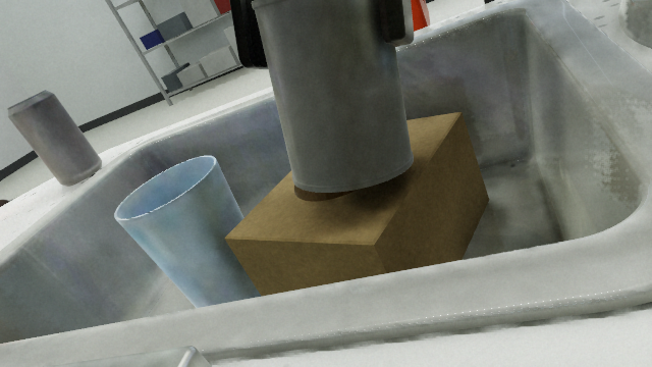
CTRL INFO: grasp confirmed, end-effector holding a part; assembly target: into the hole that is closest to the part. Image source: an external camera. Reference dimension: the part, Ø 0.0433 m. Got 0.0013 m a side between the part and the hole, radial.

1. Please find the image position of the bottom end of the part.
(352, 168)
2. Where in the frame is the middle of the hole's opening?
(344, 168)
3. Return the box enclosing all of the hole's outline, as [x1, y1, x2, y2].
[294, 138, 397, 201]
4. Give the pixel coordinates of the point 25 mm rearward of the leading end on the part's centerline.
(339, 99)
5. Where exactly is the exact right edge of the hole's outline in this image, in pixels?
(395, 144)
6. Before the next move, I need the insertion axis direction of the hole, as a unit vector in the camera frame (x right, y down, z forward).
[0.40, 0.82, 0.41]
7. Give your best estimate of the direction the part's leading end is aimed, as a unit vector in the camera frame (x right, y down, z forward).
[0.20, 0.92, 0.34]
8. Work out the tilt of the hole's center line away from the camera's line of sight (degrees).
66
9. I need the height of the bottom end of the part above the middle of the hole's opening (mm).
9
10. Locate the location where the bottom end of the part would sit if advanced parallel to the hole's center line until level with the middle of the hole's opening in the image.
(361, 188)
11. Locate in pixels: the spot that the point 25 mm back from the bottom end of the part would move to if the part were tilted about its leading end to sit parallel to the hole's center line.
(324, 105)
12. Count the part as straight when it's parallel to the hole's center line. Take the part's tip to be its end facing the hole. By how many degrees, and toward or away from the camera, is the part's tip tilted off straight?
5 degrees, toward the camera.
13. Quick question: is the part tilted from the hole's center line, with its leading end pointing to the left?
yes
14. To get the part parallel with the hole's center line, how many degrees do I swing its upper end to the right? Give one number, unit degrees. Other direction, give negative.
-13
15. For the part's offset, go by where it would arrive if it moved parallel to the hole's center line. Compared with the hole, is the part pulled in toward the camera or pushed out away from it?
Pulled in
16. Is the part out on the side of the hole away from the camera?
No
